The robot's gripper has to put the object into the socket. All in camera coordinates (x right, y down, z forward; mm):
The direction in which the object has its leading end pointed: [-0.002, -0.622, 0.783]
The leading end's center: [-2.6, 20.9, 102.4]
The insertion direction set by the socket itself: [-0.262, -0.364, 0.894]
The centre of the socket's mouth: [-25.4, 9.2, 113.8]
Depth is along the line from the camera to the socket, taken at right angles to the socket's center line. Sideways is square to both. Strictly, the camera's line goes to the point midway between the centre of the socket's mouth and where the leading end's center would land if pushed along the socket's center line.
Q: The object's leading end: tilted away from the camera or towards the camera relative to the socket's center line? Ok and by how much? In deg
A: towards, 14°
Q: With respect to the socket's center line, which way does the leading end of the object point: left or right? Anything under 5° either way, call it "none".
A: right
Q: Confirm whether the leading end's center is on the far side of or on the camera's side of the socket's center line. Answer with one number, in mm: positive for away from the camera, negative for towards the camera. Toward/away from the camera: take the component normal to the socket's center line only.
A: 10.1
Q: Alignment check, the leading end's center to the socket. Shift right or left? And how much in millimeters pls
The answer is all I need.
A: left, 16.4 mm
